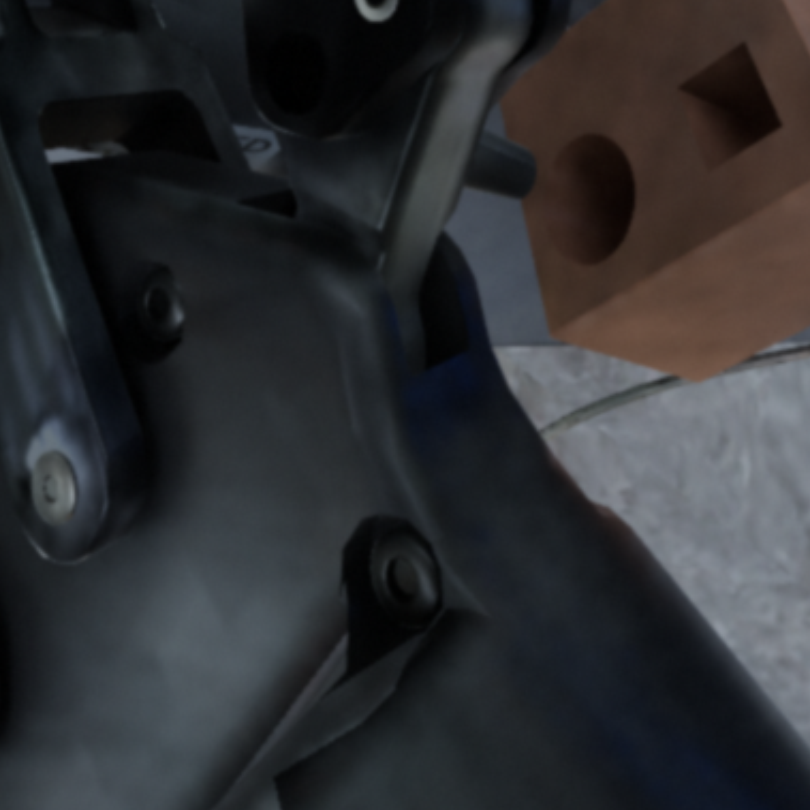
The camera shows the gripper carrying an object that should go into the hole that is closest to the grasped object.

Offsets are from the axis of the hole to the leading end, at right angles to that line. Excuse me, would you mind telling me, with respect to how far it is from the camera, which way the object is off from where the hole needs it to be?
Too far from the camera
